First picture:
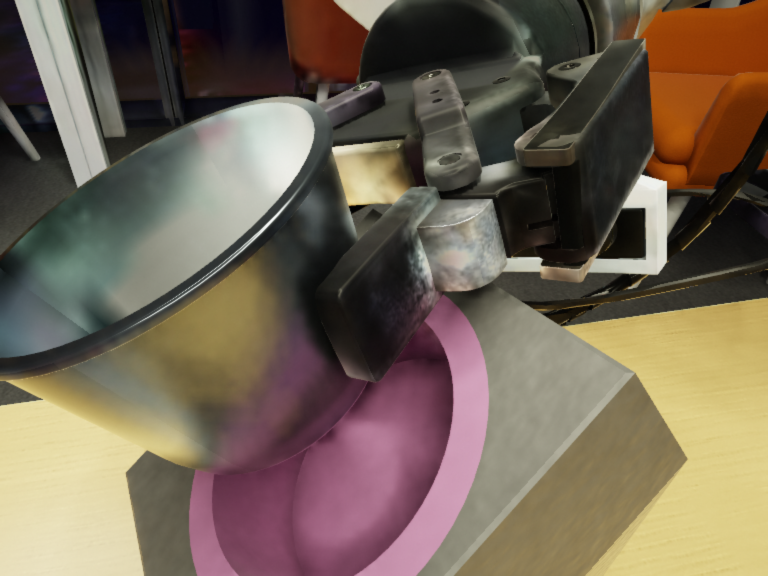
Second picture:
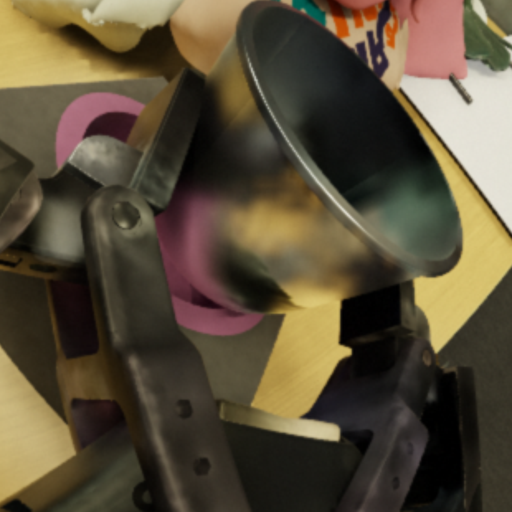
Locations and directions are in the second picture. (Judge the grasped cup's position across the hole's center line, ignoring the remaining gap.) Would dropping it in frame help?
No
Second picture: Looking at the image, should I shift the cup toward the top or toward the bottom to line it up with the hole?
Shift it toward the top of the image.
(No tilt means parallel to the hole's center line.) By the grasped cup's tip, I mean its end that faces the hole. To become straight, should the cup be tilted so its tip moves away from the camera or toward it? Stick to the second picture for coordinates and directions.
It should be tilted so its tip moves toward the camera.
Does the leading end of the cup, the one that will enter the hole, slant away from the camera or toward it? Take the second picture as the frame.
away
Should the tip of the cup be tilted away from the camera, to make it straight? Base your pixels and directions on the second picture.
No
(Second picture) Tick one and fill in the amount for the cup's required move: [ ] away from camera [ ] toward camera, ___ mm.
Away from camera, 1.1 mm
